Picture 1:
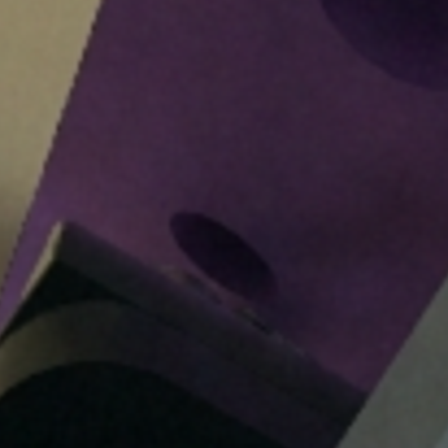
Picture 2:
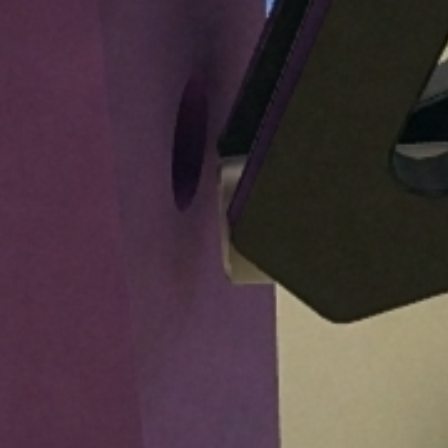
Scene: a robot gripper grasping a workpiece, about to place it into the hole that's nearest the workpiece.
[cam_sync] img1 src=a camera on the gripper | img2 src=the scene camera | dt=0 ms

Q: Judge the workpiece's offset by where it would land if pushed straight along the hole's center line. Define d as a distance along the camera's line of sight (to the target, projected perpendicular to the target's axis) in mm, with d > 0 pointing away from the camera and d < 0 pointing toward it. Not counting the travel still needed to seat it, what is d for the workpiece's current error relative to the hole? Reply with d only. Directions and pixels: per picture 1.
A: 7.4
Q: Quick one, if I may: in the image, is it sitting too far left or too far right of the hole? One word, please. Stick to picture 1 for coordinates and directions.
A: left
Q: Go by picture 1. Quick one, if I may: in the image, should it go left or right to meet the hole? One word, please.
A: right
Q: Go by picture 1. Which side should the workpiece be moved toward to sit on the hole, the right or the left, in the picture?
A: right
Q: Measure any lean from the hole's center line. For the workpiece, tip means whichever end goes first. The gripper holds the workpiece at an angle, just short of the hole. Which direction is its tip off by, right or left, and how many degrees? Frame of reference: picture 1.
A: Left, 14 degrees
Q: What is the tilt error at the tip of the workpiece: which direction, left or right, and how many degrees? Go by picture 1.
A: Left, 14°
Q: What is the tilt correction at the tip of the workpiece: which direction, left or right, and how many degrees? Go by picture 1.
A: Right, 14°
